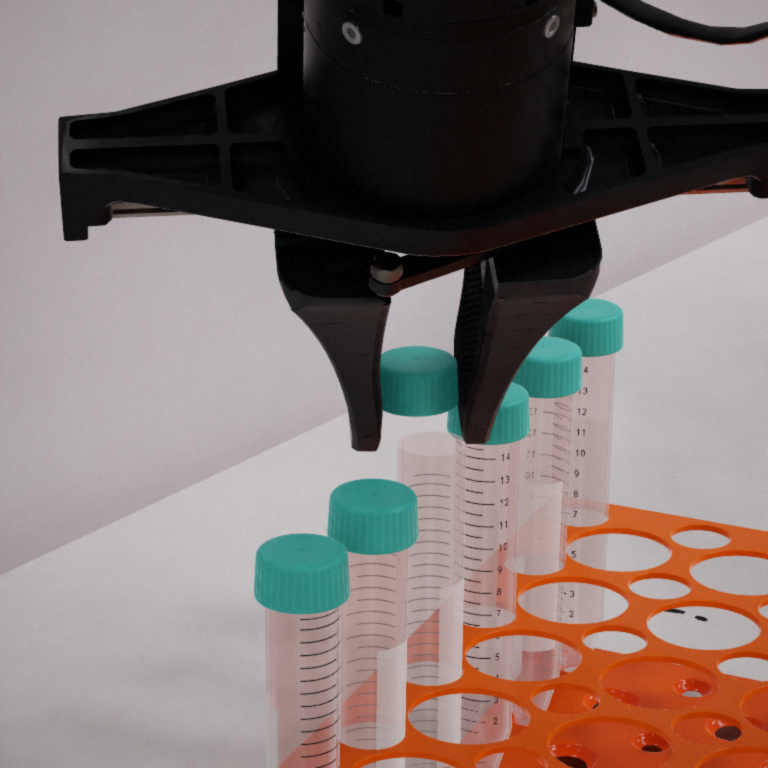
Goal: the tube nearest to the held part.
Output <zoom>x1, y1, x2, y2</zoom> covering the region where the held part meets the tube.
<zoom>340, 300, 490, 450</zoom>
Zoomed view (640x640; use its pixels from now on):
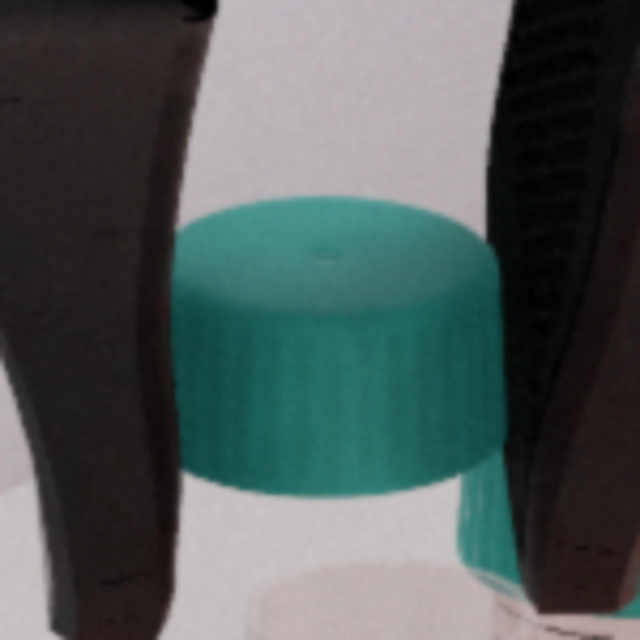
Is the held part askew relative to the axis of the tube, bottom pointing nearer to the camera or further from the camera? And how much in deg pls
further, 2°
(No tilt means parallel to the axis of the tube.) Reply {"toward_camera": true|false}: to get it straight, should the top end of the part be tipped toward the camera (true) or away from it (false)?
{"toward_camera": false}
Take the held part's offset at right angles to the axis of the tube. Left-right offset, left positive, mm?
4.0 mm
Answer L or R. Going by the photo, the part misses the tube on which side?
L
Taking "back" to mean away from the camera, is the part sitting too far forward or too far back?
too far back
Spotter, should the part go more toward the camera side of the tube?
Yes
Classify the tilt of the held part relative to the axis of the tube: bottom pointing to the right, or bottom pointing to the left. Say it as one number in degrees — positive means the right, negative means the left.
1
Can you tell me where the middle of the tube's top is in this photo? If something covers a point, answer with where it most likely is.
(391, 610)
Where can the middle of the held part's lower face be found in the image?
(324, 427)
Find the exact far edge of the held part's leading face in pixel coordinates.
(326, 356)
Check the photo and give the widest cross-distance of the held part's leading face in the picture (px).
369 px
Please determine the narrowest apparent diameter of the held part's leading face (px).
144 px
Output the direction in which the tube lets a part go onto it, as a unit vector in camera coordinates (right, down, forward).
[-0.01, 0.94, 0.35]
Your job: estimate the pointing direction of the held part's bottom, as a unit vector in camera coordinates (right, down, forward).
[0.00, 0.92, 0.38]
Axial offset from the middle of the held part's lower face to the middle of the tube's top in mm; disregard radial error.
8.3 mm
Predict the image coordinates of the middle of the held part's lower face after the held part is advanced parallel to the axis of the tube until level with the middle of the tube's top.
(322, 562)
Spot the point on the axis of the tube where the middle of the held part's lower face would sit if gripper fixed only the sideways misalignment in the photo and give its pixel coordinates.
(393, 474)
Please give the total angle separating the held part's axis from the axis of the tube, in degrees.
2°
